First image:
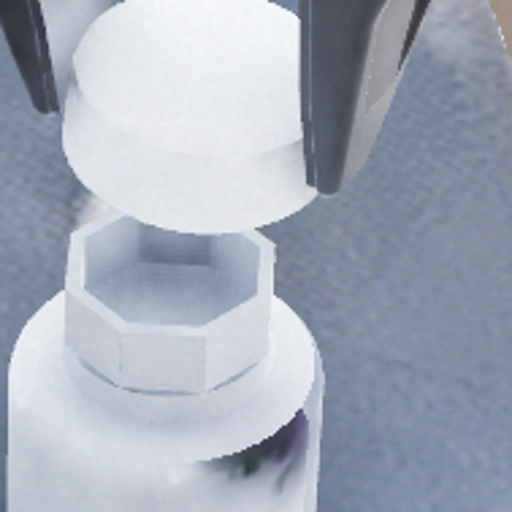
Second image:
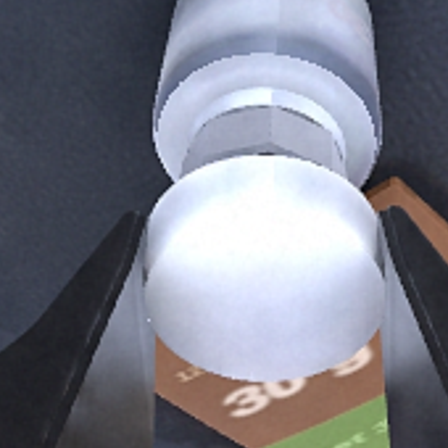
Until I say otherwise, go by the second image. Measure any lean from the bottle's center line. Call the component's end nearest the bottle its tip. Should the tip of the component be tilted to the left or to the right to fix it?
The tip should be tilted to the right.

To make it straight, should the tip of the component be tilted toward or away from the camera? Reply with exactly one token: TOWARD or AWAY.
TOWARD

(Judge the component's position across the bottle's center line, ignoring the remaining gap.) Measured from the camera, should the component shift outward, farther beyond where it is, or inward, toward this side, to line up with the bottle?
Outward

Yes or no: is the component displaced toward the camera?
Yes
